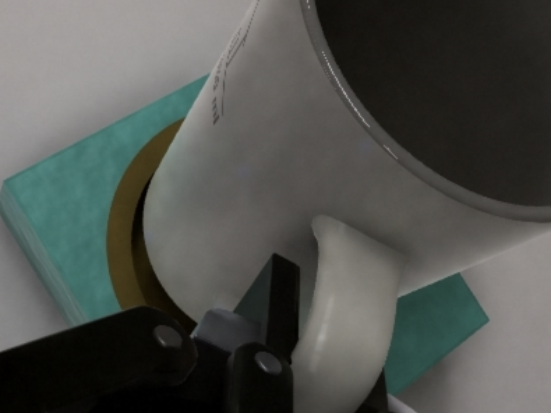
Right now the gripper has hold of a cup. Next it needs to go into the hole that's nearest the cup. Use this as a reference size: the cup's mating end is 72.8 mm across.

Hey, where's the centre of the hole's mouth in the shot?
(253, 244)
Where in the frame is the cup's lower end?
(252, 232)
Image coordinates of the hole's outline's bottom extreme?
(251, 370)
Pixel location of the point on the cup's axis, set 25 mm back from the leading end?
(285, 203)
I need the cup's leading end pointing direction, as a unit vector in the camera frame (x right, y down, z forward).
[-0.41, 0.40, 0.82]
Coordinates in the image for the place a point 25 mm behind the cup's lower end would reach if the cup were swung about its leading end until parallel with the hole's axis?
(280, 214)
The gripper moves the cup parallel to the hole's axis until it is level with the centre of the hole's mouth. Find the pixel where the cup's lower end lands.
(244, 237)
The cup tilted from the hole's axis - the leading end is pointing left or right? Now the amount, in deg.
3.7 deg left
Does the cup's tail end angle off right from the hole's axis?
yes
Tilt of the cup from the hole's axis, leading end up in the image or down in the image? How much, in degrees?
7.8 deg down
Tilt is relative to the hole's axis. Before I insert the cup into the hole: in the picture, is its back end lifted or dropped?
Lifted
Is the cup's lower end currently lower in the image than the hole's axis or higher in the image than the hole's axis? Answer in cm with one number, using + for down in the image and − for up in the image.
-0.21
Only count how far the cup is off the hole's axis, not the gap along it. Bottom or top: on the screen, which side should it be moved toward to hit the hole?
bottom
